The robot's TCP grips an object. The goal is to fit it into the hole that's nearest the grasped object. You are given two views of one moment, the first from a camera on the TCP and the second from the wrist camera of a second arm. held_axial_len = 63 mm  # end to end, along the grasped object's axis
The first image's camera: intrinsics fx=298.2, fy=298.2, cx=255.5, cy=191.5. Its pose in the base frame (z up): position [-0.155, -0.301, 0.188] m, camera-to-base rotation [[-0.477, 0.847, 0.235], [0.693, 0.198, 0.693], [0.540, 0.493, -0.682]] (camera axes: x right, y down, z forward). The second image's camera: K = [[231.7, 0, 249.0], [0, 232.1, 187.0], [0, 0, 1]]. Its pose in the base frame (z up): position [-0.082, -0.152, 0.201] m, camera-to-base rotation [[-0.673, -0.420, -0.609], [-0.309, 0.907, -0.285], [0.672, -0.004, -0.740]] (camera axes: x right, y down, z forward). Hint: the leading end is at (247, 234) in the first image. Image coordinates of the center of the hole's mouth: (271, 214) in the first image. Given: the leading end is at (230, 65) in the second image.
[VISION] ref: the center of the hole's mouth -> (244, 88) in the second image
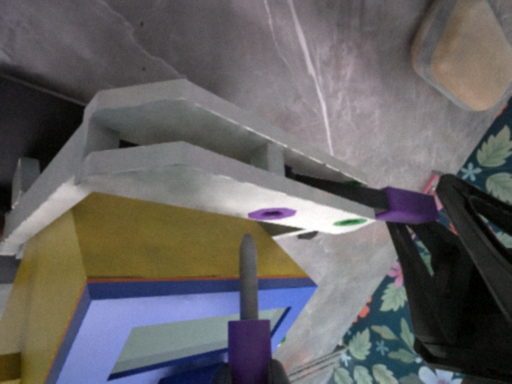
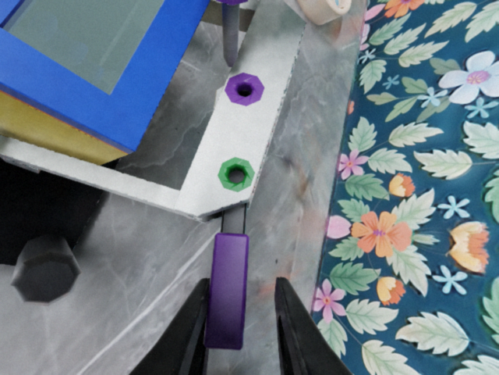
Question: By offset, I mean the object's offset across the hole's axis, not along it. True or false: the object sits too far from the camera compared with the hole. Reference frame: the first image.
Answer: True
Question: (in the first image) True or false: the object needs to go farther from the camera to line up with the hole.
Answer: False
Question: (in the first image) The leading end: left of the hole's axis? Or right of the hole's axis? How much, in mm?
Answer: 9.2 mm left
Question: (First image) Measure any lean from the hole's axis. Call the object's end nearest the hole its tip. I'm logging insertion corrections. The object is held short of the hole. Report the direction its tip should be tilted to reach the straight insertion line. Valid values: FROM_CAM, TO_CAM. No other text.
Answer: TO_CAM
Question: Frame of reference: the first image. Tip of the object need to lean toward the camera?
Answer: Yes
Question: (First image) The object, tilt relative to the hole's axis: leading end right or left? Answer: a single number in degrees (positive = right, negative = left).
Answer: 1
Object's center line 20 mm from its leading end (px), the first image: (248, 293)
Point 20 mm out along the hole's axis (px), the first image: (276, 272)
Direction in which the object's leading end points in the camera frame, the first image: [-0.03, -0.91, 0.41]
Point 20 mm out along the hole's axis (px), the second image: (244, 51)
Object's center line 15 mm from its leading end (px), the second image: (230, 31)
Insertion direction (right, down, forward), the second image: [-0.01, 0.29, 0.96]
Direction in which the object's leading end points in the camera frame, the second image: [-0.08, 0.35, 0.93]
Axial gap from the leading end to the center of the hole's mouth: 6.1 mm
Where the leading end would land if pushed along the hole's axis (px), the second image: (231, 76)
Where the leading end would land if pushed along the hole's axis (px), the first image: (246, 217)
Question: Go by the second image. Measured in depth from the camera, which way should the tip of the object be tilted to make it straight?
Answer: Away from the camera
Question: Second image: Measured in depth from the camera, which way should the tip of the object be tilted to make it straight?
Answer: Away from the camera
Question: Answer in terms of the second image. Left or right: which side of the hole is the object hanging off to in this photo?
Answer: left
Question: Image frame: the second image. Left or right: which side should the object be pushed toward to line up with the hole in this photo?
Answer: right
